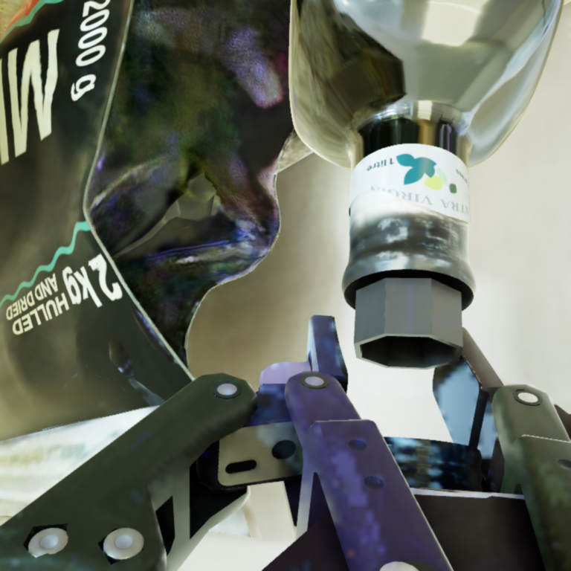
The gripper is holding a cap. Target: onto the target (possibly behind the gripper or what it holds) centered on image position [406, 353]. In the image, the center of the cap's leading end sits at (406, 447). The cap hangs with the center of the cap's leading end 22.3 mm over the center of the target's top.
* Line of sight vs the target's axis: 70.7 deg
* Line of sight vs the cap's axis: 83.0 deg
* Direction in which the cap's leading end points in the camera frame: [0.09, -0.93, 0.36]
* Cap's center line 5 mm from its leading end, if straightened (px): (406, 470)
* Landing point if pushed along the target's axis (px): (407, 354)
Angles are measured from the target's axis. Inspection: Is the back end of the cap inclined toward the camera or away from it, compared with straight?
The back end is inclined 3.7° away from the camera.
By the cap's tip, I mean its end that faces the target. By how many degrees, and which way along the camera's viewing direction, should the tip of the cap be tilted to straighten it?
3.7° away from the camera
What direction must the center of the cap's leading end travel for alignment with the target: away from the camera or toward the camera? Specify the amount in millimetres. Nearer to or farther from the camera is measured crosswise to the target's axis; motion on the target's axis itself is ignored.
0.9 mm toward
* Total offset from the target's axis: 0.9 mm
